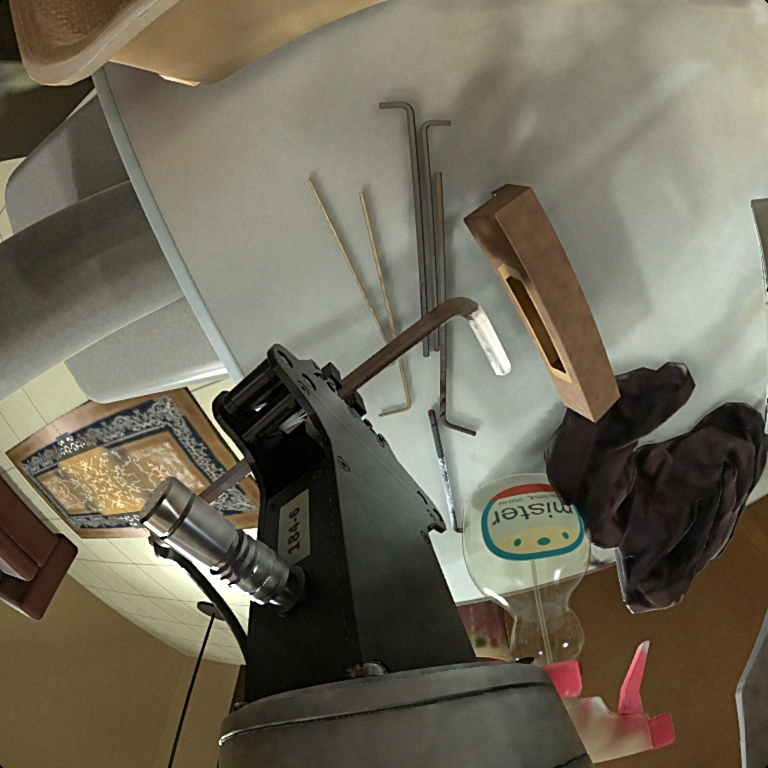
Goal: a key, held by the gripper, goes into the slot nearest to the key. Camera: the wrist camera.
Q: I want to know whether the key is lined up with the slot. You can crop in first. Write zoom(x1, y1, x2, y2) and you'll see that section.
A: zoom(390, 240, 650, 500)
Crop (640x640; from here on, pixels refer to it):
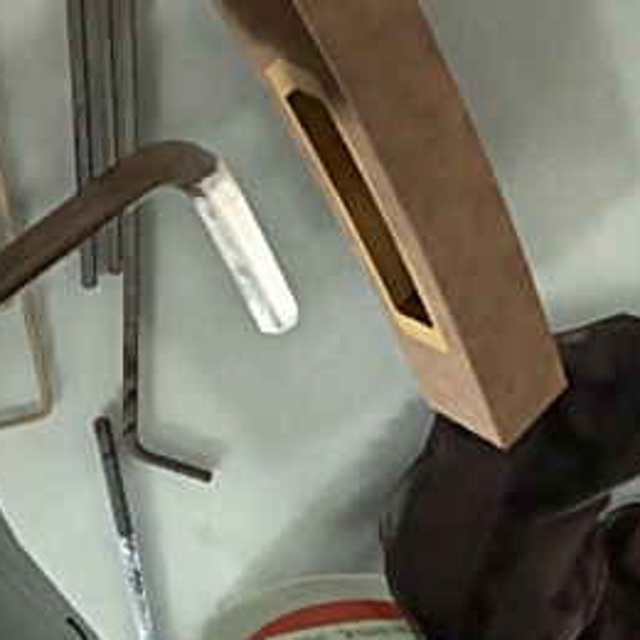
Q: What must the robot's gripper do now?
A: Tilt the key's rear end 3° down in the image and 6° closer to the camera, pivoting on its leading end. Shift the key 13.5 mm down in the image and 17.1 mm closer to the camera. Then push it straight in.
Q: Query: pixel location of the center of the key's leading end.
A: [252, 212]
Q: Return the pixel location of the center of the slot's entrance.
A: [363, 212]
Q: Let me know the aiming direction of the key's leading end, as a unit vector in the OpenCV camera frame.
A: [0.79, -0.60, -0.11]
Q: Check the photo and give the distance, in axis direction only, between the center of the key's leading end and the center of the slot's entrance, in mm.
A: 10.5 mm
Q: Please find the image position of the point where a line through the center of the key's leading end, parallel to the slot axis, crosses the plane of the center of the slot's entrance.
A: [290, 180]
